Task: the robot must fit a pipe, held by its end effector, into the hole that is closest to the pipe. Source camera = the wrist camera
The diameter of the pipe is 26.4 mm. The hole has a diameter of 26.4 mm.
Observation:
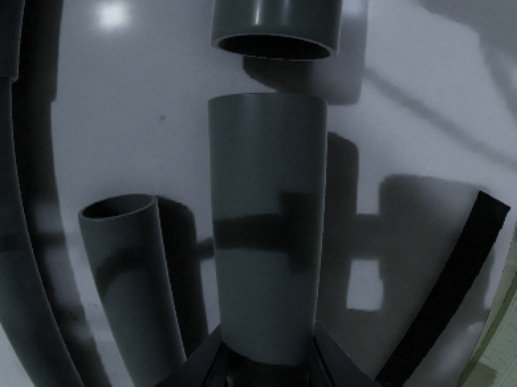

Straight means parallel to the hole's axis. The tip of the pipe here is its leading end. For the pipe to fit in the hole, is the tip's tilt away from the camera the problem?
Yes

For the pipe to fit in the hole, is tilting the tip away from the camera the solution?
No

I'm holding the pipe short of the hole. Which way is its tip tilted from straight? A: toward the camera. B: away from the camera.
B

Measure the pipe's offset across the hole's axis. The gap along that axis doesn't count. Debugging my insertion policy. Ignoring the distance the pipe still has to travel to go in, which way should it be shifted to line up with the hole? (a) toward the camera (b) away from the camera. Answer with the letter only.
b

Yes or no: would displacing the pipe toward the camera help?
No

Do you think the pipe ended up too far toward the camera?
Yes

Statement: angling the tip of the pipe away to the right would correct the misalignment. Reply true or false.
true

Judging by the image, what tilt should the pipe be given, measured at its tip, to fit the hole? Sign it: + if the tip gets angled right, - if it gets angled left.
5°

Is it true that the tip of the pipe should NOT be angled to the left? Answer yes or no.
yes
